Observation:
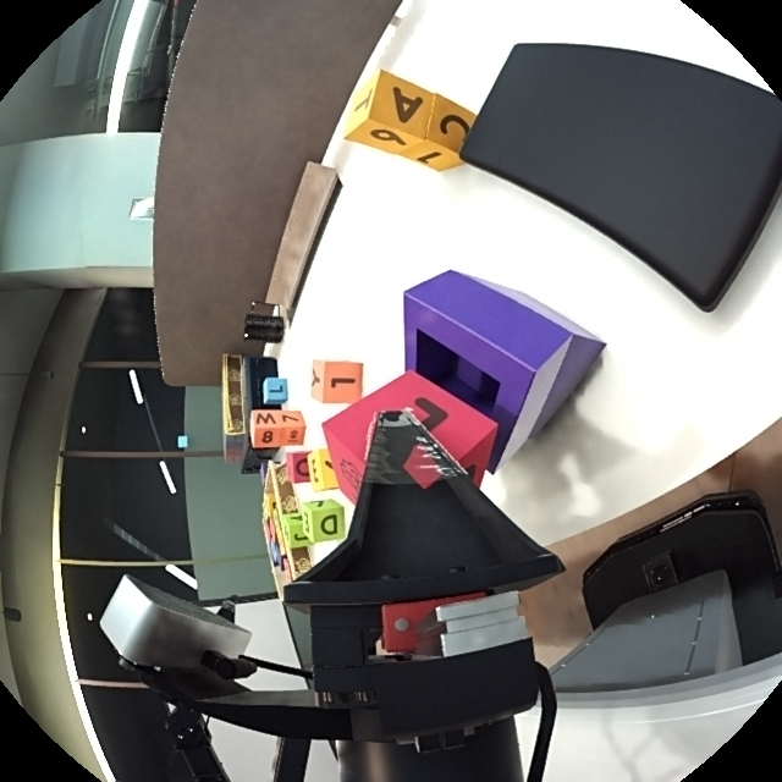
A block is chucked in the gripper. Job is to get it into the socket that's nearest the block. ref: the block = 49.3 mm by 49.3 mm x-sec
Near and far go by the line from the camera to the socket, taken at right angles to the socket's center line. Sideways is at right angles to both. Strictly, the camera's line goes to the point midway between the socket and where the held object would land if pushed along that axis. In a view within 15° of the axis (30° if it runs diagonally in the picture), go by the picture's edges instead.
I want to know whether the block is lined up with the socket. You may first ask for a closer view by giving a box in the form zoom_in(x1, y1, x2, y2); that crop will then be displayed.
zoom_in(360, 310, 620, 570)
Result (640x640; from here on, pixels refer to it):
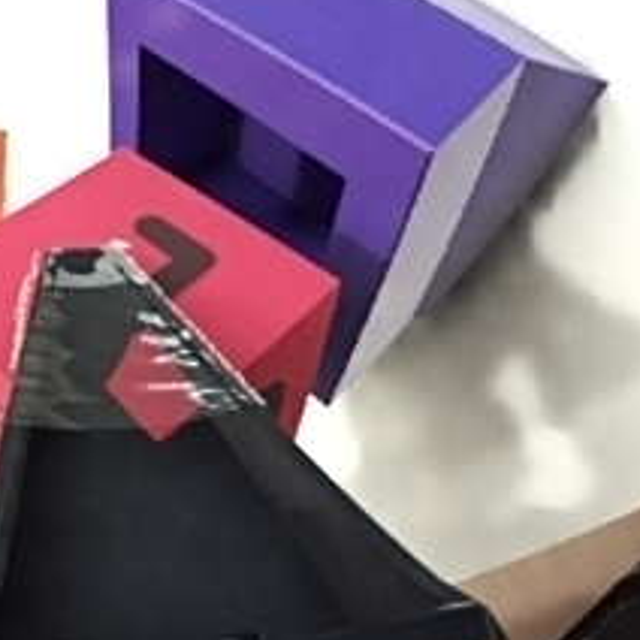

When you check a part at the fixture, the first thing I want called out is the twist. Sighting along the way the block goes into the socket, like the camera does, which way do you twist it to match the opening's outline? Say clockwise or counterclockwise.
clockwise

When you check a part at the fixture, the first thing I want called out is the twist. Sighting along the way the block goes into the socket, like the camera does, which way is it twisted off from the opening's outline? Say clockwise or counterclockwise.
counterclockwise

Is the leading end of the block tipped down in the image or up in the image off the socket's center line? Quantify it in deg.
Down, 1°

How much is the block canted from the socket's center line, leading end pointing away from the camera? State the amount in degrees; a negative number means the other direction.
5

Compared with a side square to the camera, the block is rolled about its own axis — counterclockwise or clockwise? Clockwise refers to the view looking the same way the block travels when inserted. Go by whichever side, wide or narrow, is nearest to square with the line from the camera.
Counterclockwise
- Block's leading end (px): [213, 304]
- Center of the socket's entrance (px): [223, 197]
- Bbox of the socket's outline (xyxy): [135, 42, 347, 339]
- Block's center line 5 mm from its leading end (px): [196, 318]
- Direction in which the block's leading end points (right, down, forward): [0.74, -0.46, 0.48]
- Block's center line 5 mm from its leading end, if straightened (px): [195, 319]
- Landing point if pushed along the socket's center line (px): [271, 254]
